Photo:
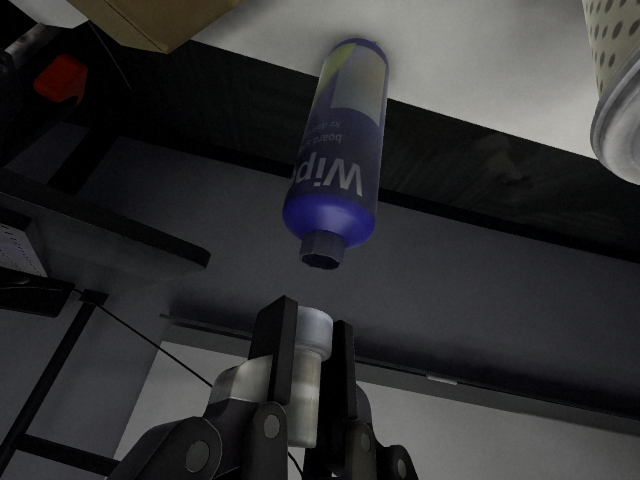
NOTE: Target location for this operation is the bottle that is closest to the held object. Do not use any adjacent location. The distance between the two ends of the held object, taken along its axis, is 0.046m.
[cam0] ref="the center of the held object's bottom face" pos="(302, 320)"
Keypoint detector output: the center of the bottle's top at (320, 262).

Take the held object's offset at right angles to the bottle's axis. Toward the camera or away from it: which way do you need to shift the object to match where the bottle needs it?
Toward
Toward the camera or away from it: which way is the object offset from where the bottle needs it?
Away
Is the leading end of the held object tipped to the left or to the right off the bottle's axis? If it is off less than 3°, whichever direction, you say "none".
Left
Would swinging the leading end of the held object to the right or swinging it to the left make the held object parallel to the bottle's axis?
Right
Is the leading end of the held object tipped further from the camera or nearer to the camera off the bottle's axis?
Further
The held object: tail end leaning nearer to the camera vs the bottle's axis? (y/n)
Yes
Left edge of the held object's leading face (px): (270, 316)
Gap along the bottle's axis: 29.1 mm
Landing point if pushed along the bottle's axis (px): (313, 262)
